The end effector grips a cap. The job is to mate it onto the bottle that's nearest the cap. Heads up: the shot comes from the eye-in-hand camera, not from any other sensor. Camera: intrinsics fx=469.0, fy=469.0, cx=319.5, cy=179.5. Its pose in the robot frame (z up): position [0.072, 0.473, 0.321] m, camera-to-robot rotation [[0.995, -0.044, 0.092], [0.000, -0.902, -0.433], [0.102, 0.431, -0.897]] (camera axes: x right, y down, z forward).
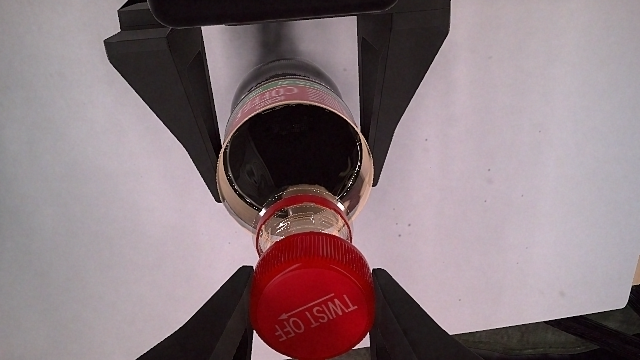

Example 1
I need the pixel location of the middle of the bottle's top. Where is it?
(307, 265)
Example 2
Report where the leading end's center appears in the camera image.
(312, 282)
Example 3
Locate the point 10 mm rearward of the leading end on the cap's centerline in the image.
(312, 308)
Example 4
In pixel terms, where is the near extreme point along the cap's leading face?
(305, 230)
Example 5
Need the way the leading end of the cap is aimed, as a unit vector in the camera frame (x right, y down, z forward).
[-0.01, -0.39, 0.92]
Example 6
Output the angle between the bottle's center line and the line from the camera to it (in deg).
36°
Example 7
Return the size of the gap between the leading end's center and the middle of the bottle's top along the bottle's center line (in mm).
17 mm
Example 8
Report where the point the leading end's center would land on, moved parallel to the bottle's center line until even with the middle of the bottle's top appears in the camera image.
(307, 245)
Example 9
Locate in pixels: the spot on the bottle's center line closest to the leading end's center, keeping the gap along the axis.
(312, 304)
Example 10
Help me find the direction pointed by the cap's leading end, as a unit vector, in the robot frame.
[0.09, -0.05, -0.99]
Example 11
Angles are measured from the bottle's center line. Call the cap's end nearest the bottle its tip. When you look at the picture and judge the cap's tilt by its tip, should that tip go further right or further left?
The tip should go further left.
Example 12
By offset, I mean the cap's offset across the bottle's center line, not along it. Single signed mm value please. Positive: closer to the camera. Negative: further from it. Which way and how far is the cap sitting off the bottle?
7
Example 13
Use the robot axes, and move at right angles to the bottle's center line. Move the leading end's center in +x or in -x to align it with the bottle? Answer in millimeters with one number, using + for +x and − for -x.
0
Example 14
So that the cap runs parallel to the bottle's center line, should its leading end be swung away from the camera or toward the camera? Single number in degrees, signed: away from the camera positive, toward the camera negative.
-3
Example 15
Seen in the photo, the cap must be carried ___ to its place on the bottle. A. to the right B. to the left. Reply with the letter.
B
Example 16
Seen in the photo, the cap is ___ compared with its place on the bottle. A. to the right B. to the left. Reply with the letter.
A
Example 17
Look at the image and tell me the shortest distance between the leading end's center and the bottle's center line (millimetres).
7 mm
